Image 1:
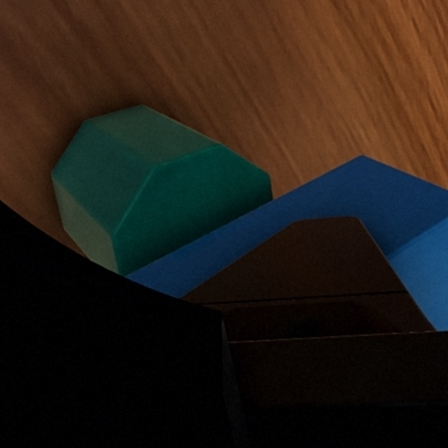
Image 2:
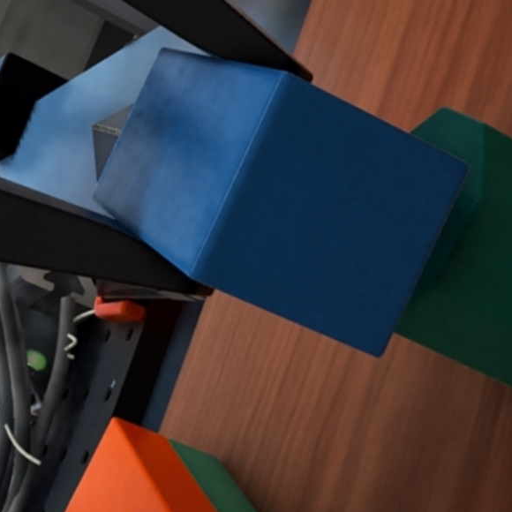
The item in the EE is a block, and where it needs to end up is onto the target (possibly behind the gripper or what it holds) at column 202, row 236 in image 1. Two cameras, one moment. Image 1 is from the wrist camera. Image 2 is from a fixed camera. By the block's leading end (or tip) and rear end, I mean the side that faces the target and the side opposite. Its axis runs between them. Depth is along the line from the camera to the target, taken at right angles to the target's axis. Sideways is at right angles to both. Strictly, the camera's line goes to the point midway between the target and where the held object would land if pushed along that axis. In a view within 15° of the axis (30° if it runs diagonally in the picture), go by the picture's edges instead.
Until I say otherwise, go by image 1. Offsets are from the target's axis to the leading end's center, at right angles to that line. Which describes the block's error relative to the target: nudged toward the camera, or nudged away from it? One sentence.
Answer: It's nudged away from the camera.
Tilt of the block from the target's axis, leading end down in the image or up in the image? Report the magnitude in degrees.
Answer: 0 degrees
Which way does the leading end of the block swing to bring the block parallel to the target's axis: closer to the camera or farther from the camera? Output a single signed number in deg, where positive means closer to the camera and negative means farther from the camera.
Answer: -1
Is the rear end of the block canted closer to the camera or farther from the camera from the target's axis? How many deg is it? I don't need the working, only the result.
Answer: farther, 1 degree
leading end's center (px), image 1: x=255, y=277
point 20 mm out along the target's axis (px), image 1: x=256, y=277
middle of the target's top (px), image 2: x=407, y=211
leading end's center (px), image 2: x=339, y=222
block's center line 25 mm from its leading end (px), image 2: x=197, y=156
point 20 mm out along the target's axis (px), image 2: x=303, y=158
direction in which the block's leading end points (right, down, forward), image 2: [0.85, 0.40, 0.35]
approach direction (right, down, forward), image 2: [0.84, 0.42, 0.35]
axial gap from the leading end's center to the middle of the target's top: 11.5 mm
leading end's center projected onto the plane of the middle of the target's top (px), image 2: x=400, y=252
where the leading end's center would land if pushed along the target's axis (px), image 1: x=225, y=254
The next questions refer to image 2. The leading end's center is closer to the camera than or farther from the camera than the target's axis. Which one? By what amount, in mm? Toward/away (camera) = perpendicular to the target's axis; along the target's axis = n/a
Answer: closer, 3.9 mm
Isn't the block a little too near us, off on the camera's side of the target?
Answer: Yes
